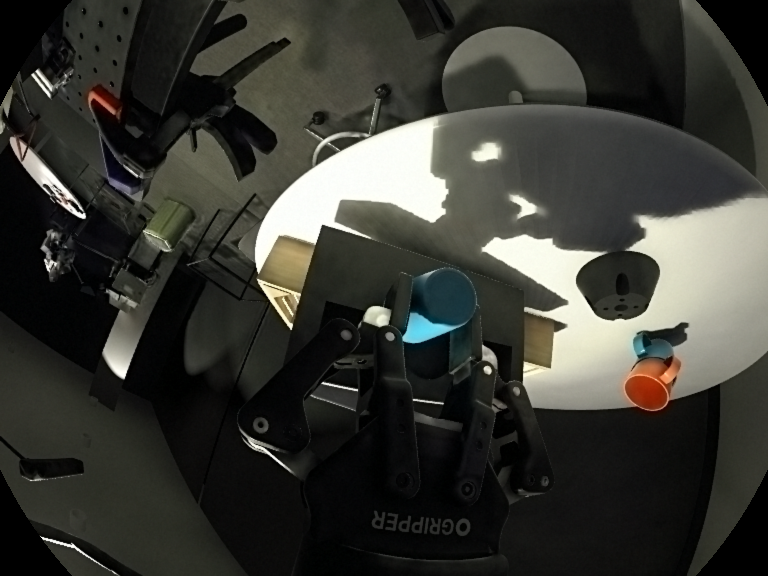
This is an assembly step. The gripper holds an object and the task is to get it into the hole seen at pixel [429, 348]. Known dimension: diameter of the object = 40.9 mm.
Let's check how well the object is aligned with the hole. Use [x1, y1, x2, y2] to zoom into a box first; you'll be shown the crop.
[310, 190, 550, 430]
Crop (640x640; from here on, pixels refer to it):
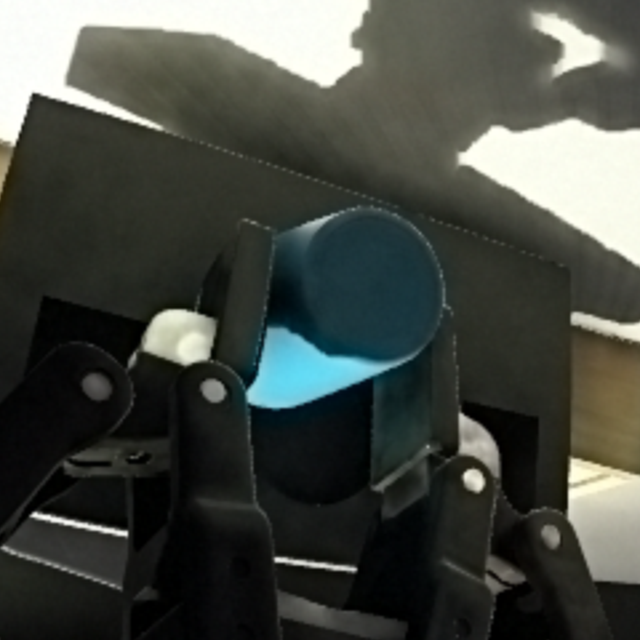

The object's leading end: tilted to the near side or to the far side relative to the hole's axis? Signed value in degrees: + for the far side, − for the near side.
+6

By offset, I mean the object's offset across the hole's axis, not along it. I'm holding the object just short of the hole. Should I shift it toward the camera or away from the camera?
I should shift it away from the camera.

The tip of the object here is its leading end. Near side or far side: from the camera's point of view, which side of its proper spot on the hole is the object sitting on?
Near side

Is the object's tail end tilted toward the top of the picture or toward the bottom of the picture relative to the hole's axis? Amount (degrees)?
5° down

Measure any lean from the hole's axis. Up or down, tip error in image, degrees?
Up 5°

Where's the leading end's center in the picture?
(274, 325)

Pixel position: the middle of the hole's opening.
(318, 422)

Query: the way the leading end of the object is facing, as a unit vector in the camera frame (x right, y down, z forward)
[-0.26, 0.21, 0.94]

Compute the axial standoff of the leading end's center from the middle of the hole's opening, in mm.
6.3

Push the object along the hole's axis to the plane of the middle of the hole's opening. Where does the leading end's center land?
(264, 331)
